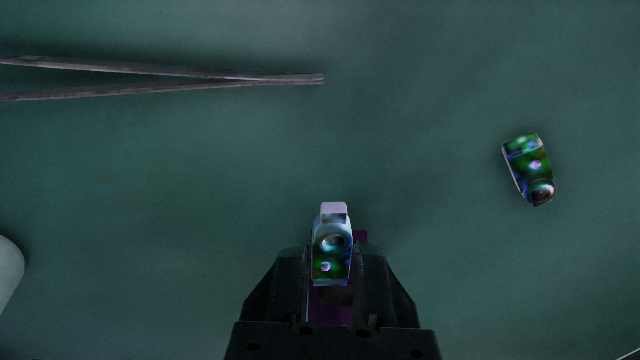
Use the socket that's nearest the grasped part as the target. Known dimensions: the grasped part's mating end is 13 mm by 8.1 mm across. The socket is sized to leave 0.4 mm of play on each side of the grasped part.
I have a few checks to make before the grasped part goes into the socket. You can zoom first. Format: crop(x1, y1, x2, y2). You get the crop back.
crop(260, 170, 410, 320)
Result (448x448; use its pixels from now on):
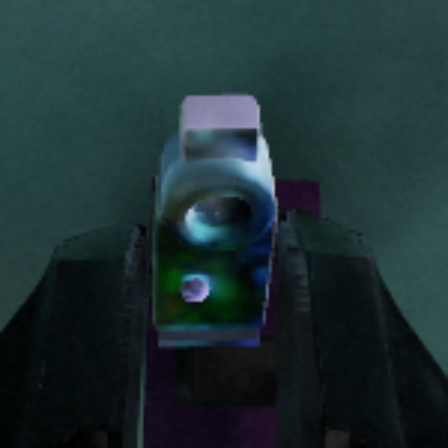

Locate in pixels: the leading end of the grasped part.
[206, 319]

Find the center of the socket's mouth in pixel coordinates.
[242, 370]

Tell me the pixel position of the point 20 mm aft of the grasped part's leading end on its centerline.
[215, 204]

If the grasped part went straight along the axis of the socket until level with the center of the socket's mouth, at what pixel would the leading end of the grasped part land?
[204, 369]

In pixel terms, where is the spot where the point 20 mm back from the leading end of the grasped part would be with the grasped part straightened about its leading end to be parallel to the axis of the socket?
[212, 202]

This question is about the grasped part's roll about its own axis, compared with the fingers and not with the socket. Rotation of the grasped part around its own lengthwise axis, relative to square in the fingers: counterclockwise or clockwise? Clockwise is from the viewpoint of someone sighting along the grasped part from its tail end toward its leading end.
Counterclockwise

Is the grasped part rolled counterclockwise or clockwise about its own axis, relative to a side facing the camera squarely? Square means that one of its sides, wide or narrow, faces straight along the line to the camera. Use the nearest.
Counterclockwise

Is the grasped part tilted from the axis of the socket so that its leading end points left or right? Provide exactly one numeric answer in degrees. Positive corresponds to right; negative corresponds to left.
-1

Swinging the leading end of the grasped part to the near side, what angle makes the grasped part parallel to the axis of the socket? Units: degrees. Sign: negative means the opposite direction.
+1

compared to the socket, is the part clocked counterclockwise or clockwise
counterclockwise

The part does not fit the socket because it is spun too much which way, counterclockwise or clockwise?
counterclockwise

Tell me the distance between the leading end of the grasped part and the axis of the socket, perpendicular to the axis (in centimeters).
0.46
